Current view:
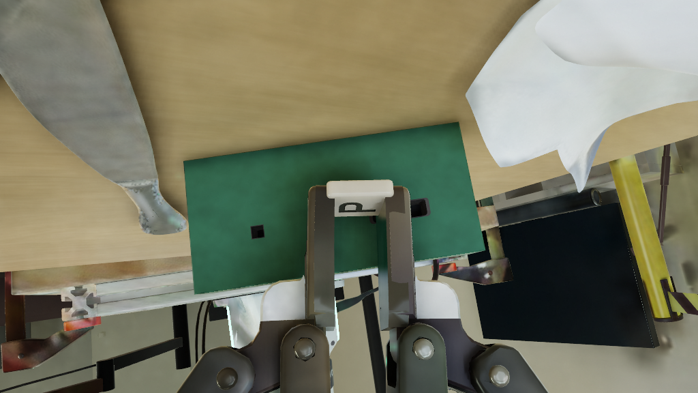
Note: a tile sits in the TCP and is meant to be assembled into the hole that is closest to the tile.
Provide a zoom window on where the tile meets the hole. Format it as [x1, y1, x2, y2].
[240, 50, 500, 310]
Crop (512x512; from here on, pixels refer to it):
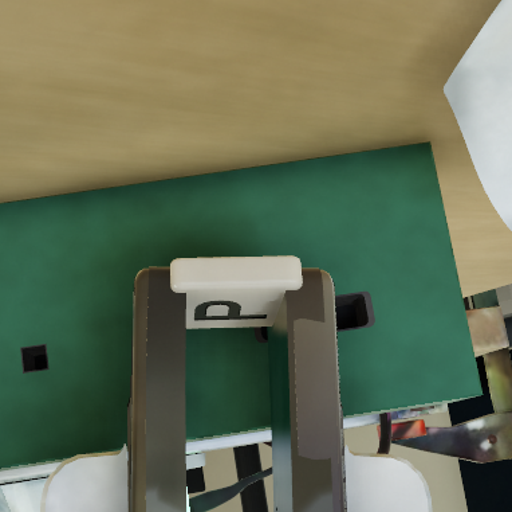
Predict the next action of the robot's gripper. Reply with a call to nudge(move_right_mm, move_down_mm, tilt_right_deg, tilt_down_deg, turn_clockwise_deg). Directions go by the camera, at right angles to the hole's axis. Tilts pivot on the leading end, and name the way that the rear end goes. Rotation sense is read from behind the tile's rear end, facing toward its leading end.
nudge(16.3, -3.2, -3, 10, -6)
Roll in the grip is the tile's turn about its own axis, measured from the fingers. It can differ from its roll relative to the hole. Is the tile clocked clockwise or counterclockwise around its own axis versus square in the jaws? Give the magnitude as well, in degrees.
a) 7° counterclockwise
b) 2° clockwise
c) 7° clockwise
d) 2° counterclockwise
d
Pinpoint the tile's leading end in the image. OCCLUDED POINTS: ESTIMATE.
[227, 315]
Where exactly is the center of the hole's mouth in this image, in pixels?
[313, 317]
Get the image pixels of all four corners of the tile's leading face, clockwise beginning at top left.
[168, 302], [284, 300], [286, 327], [169, 330]
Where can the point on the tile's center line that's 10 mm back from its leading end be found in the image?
[232, 293]
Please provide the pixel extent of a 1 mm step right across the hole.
5.4
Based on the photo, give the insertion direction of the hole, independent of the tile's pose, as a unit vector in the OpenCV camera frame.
[0.00, 0.19, 0.98]
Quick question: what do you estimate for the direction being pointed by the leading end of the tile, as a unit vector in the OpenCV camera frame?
[-0.06, 0.36, 0.93]
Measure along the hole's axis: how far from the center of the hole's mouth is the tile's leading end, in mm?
Hard to tell from nearly end-on: probably 14 to 32 mm. A look from the side would help.
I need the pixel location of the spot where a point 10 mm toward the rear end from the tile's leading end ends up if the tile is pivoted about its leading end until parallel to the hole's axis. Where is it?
[228, 304]
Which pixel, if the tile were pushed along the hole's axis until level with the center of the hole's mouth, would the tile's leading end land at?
[225, 334]
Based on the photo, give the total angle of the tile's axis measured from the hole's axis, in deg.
11
